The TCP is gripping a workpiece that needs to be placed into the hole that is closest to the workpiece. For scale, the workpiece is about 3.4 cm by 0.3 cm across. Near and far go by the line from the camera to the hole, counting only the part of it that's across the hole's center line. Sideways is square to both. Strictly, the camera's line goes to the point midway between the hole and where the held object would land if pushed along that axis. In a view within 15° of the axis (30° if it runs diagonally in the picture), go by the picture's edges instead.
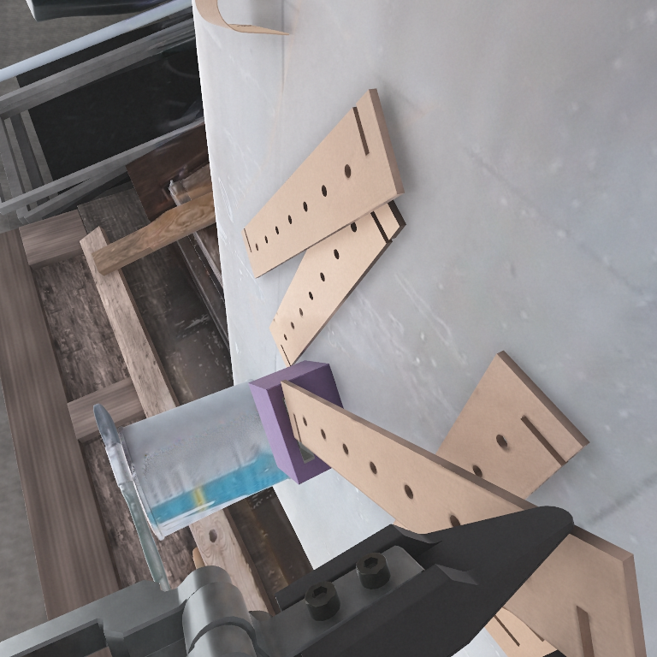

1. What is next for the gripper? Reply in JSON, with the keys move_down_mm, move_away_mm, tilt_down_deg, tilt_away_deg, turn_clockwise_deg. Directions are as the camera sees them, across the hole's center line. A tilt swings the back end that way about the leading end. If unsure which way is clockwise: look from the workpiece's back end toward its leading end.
{"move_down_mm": 7.8, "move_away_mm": 10.4, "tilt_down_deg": -4, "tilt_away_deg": -2, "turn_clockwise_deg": -4}

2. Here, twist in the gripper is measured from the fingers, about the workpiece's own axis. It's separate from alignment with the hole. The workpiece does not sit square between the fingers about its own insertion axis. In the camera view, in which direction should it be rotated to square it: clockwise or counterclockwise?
Counterclockwise

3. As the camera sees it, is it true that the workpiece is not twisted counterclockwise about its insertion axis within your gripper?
Yes

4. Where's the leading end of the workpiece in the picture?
(290, 408)

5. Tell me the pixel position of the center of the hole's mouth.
(298, 428)

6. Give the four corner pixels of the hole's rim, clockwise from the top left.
(283, 400), (293, 395), (313, 456), (303, 460)

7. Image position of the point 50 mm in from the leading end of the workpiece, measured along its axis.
(325, 431)

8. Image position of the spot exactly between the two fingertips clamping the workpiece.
(581, 586)

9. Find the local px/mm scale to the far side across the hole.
1.6

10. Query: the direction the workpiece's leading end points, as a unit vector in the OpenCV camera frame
[-0.40, -0.06, 0.91]

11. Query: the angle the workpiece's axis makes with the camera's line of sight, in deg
23°

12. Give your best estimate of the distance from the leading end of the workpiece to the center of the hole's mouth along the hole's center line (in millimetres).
1 mm

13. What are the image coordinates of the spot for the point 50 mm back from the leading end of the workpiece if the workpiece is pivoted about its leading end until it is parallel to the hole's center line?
(324, 423)

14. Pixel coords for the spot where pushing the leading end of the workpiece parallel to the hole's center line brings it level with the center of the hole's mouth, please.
(289, 408)

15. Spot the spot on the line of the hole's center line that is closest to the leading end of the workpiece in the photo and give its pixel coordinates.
(299, 429)

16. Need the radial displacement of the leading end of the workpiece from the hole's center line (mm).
13 mm
